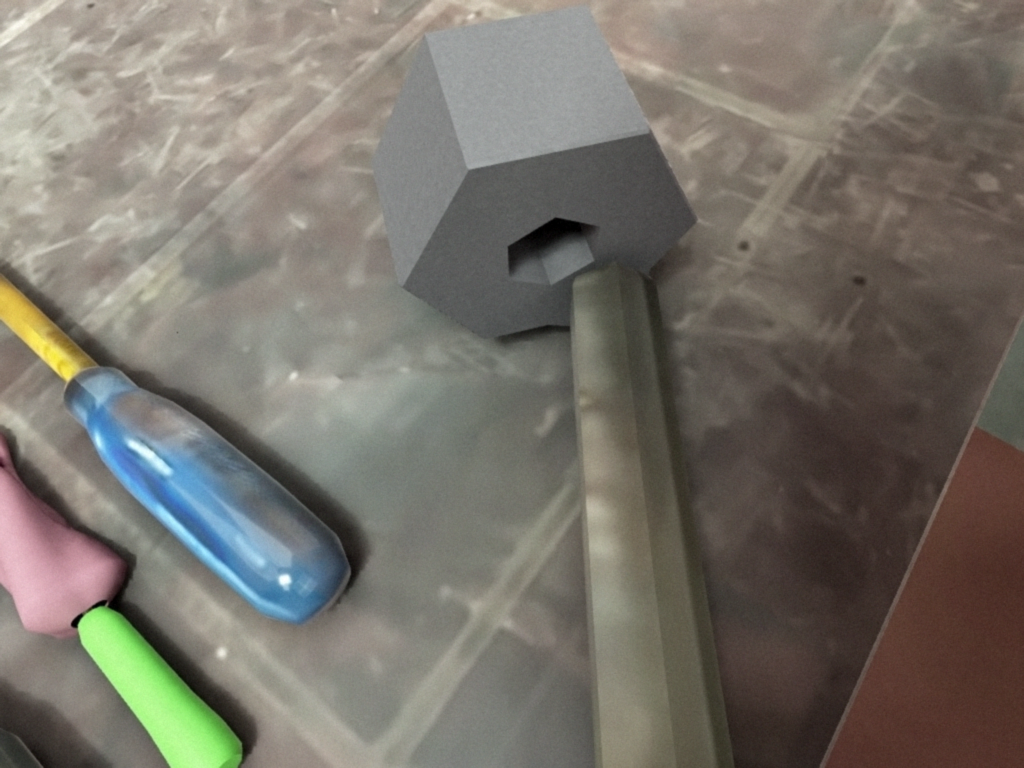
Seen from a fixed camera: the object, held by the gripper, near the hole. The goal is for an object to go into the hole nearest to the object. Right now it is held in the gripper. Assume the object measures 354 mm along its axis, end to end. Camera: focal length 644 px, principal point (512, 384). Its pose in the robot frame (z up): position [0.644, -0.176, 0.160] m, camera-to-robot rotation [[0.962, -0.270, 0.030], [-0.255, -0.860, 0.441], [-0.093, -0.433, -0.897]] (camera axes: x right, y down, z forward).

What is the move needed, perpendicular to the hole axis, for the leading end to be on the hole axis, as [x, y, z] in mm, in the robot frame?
[-12.9, 0.0, 16.0]

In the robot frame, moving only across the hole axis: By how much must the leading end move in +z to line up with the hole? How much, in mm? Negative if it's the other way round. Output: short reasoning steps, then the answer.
Move right ≈ -9.1 mm, along [0.98, 0.00, 0.21]
Move away from the camera ≈ -18.4 mm, along [0.21, 0.00, -0.98]
z: -9.1 × 0.21 + -18.4 × -0.98 = 16.1 mm
Answer: 16.1

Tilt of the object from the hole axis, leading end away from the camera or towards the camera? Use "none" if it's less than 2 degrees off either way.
Away

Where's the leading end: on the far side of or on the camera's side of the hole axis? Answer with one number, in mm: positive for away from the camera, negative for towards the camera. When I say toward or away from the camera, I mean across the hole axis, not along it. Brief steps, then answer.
Leading end at (610, 291), hole at (553, 253)
Gap along the axis ≈ 3.2 mm
Pushed straight in, it lands at (606, 280)
Its miss has a component of 44.7 px away from the camera
Scale that way ≈ 2.43 px/mm
Offset = 44.7 / 2.43 = 18.4 mm
Answer: 18.4

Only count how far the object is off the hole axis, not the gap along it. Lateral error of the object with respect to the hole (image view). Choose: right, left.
Right

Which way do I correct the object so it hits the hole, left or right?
left

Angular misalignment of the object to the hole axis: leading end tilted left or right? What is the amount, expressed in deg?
Right, 12 degrees

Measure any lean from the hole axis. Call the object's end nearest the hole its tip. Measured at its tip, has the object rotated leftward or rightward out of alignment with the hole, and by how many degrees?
Rightward, 12°

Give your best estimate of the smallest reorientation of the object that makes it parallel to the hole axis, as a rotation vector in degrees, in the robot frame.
[9, 0, 14]
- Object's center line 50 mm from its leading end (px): (631, 478)
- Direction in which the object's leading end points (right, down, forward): [0.01, -0.82, 0.57]
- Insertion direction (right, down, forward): [-0.26, -0.86, 0.44]
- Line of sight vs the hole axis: 54 degrees
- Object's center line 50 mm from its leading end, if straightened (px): (688, 483)
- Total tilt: 17 degrees
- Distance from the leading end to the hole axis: 20.6 mm
